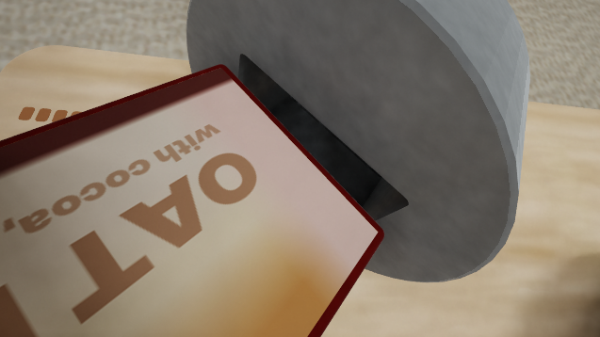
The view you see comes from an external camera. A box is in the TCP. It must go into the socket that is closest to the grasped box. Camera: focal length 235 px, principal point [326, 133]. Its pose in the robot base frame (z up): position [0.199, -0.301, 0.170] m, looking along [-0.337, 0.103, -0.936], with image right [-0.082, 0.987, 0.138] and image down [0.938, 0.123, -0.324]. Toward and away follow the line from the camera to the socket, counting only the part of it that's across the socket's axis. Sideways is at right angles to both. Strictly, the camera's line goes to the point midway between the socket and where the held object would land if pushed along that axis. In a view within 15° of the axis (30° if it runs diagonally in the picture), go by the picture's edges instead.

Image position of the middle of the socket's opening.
[299, 159]
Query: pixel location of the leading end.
[283, 171]
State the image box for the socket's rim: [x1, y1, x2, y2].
[233, 50, 412, 236]
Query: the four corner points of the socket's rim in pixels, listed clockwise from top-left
[240, 50], [412, 203], [342, 236], [233, 133]
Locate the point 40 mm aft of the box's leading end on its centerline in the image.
[145, 281]
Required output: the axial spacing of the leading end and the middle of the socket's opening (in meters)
0.0085 m
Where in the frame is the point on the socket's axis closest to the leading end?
[282, 175]
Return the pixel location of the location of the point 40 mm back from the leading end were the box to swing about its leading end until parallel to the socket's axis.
[153, 291]
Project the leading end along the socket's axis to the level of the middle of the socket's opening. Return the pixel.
[300, 156]
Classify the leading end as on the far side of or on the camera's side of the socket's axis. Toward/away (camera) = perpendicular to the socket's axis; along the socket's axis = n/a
Camera's side
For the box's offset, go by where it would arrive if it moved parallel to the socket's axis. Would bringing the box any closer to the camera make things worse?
Yes
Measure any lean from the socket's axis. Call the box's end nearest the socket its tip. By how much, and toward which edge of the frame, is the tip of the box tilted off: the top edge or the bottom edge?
4° toward the bottom edge
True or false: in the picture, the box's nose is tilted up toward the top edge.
False
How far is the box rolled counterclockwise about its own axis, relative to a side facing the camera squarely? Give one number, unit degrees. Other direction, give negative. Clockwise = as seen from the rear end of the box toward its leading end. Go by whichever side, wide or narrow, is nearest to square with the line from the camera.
11
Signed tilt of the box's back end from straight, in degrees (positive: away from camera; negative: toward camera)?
+2°
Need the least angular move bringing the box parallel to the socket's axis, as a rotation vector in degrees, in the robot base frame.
[-2, 0, 4]
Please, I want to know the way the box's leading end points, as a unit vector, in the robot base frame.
[-0.72, 0.63, -0.31]
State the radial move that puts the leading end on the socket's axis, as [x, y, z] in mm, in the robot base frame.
[0.7, -0.2, -1.9]
